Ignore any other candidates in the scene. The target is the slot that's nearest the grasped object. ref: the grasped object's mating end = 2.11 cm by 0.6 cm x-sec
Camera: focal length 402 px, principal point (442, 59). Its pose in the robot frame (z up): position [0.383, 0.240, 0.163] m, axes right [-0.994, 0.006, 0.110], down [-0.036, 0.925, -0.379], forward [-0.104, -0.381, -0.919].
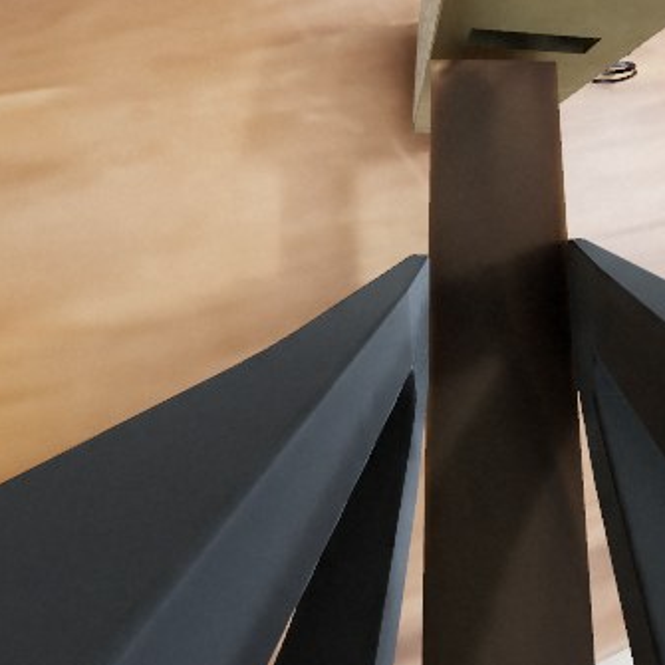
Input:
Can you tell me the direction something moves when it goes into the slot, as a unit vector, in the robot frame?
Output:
[-0.03, -1.00, 0.00]
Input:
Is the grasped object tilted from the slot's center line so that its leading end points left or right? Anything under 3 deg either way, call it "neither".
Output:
neither
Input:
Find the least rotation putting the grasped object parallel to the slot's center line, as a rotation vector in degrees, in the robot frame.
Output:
[11, 0, -2]
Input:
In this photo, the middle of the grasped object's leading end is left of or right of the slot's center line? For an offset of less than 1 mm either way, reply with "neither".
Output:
left
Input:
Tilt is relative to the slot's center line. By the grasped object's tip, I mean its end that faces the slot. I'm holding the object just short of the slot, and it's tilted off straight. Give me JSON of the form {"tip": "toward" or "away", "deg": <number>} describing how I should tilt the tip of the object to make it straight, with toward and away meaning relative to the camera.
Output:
{"tip": "away", "deg": 11}
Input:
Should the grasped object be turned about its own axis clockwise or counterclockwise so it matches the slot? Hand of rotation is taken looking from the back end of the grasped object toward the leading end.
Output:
clockwise
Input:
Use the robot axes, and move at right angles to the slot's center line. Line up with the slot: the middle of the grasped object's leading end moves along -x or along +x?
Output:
-x
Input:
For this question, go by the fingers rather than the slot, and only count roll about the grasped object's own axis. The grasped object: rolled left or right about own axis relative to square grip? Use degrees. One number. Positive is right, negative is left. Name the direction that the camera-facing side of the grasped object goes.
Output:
1
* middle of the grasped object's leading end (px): (492, 62)
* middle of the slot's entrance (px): (531, 42)
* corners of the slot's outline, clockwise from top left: (471, 28), (601, 38), (584, 54), (464, 45)
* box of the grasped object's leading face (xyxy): [431, 57, 556, 66]
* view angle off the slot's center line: 65 deg
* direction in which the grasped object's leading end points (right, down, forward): [0.01, -0.98, 0.20]
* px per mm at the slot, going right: 6.0
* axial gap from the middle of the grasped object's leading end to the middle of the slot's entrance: 3 mm
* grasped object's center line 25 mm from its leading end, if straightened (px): (495, 216)
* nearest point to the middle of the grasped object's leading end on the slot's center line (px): (532, 56)
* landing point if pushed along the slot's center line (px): (492, 48)
